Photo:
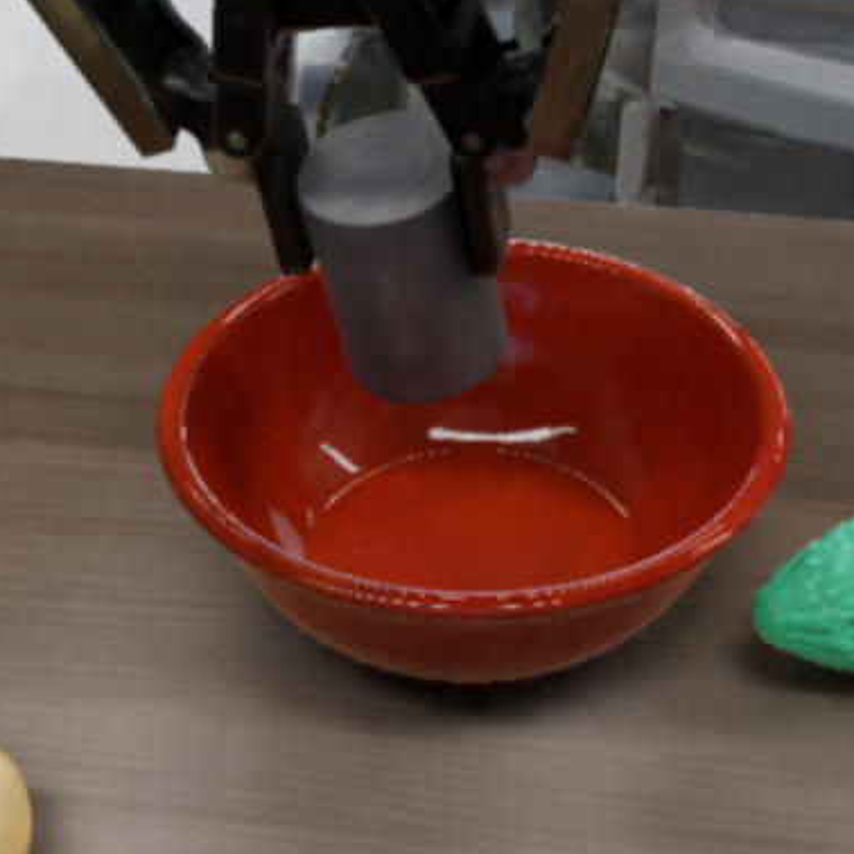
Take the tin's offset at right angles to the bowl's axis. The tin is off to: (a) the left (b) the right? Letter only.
a

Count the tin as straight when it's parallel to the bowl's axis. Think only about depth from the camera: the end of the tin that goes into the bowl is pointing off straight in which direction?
Away from the camera

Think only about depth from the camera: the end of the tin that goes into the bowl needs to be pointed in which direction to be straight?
Toward the camera

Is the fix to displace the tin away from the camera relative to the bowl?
No

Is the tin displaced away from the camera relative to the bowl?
Yes

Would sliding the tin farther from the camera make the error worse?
Yes

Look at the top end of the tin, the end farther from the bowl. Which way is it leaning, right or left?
Left

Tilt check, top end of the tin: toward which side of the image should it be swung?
Right

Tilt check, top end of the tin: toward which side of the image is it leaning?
Left
